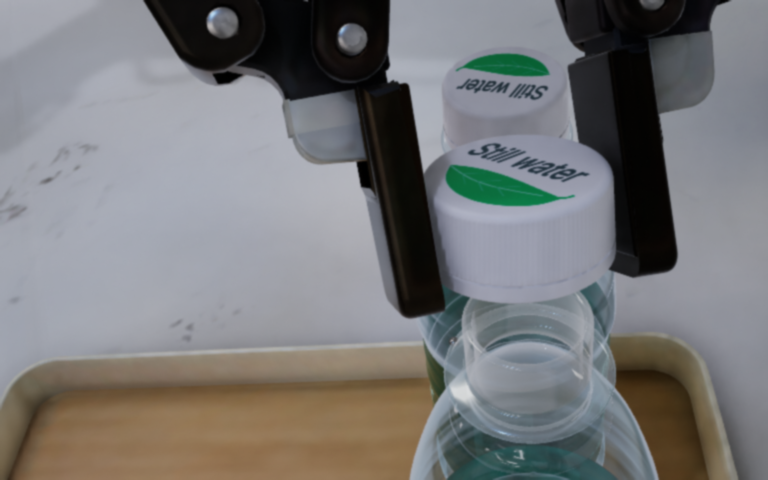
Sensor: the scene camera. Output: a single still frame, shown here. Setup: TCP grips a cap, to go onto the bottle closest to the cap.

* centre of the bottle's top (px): [527, 318]
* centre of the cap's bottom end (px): [518, 250]
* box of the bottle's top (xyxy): [461, 270, 594, 371]
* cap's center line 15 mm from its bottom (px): [514, 173]
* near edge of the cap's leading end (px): [519, 304]
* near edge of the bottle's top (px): [529, 371]
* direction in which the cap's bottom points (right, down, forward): [0.11, 0.86, 0.50]
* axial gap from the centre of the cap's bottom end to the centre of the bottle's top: 22.3 mm
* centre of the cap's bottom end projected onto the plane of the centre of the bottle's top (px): [521, 333]
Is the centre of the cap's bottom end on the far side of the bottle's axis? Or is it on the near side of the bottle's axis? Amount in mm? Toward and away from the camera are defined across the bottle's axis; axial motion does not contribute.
near side, 3.7 mm
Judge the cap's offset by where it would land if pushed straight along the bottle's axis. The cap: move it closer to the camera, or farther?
Farther
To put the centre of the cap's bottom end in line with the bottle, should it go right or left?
right
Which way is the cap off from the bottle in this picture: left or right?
left
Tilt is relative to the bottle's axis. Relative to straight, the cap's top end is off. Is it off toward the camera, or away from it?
away
